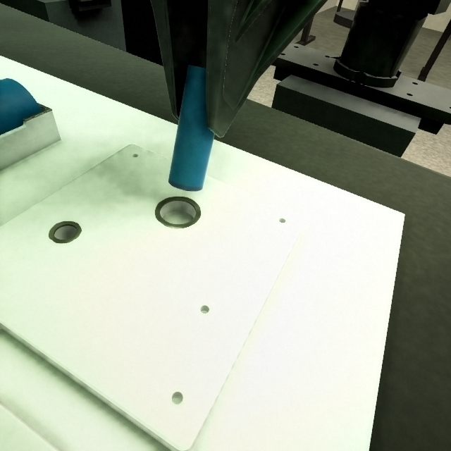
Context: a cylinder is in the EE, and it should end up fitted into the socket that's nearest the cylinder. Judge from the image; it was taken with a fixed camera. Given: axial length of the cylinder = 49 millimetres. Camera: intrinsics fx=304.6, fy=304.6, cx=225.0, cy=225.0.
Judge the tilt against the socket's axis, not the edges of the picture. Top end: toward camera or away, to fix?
toward
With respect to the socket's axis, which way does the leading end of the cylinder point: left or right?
left
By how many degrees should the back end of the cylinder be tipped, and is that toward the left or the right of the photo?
9°, toward the left.
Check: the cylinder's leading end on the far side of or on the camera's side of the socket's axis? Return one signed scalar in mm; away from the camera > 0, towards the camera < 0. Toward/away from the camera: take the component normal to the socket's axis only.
+4.3
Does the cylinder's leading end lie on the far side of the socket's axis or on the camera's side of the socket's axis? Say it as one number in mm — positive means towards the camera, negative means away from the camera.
-4.3
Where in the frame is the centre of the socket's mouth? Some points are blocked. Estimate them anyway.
(178, 211)
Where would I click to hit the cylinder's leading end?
(185, 185)
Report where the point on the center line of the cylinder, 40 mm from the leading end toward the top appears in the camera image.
(203, 93)
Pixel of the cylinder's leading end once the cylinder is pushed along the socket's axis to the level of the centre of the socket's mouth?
(185, 205)
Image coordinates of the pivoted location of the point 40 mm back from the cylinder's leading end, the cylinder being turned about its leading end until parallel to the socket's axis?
(187, 99)
